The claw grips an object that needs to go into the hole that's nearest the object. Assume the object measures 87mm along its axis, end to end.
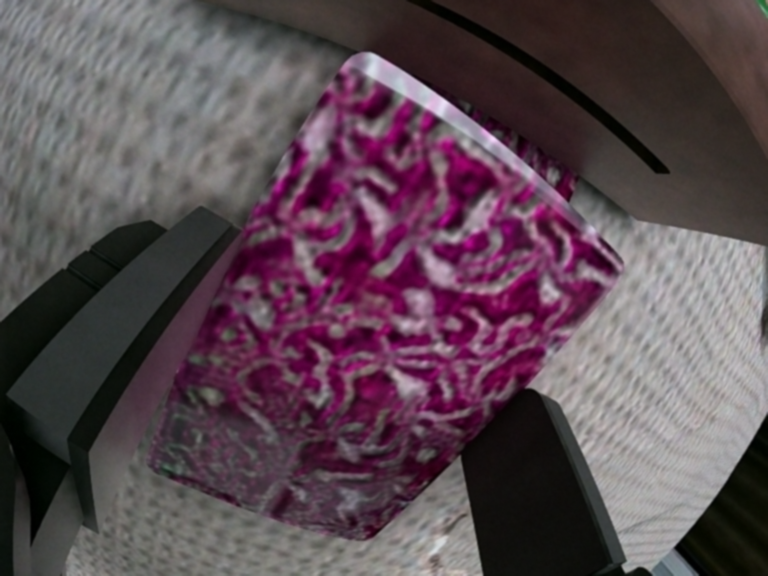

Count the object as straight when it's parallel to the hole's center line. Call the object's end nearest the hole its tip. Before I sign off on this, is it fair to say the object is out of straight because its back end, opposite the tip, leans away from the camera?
Yes
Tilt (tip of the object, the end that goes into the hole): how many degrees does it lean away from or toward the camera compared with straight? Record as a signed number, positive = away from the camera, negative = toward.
-2.3°
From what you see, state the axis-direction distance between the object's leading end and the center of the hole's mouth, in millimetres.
13.7 mm
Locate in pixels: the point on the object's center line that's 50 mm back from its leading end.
[342, 415]
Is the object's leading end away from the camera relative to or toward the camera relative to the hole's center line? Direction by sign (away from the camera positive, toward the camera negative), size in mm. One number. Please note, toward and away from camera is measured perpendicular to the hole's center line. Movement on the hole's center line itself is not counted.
3.9
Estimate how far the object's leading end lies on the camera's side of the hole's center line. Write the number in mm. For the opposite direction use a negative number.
-3.9
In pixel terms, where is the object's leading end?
[525, 163]
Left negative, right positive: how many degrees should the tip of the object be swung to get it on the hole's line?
-11.3°
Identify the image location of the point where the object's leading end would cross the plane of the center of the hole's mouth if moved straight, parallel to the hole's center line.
[554, 88]
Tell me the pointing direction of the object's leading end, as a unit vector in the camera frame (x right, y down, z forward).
[0.55, -0.80, -0.24]
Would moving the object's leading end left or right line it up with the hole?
Left
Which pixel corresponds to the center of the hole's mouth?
[545, 71]
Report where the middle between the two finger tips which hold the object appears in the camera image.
[376, 373]
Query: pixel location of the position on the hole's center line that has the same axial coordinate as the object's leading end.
[515, 150]
